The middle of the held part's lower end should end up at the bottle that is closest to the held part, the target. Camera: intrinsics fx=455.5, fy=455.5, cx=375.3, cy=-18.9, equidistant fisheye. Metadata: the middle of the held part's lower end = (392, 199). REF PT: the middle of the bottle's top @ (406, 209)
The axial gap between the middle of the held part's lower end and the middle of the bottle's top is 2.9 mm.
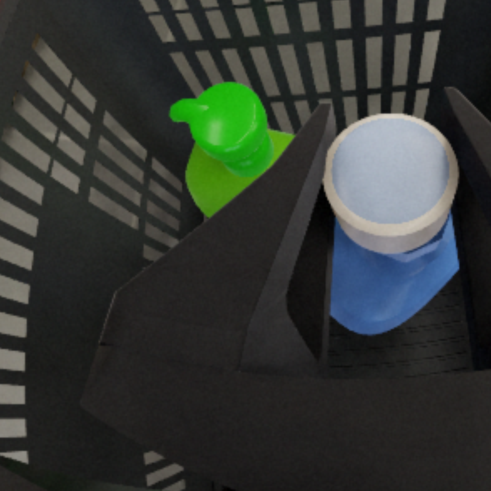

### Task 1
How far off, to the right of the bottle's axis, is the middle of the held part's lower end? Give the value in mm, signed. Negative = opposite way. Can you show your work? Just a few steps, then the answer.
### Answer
Lower end at (392, 199), bottle at (406, 209)
Gap along the axis ≈ 2.9 mm
Pushed straight on, it lands at (391, 202)
Its miss has a component of 14.0 px to the left
Scale that way ≈ 3.86 px/mm
Offset = 14.0 / 3.86 = 3.6 mm
Final answer: -3.6

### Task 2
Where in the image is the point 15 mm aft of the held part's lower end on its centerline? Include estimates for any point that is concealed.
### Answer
(390, 179)

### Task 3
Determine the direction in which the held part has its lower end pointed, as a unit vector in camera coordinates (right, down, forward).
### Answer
[0.05, 0.71, 0.70]

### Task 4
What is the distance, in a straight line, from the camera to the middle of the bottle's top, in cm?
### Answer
12.3 cm

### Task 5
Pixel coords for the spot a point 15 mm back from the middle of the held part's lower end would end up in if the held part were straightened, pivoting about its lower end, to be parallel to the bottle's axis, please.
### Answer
(392, 182)
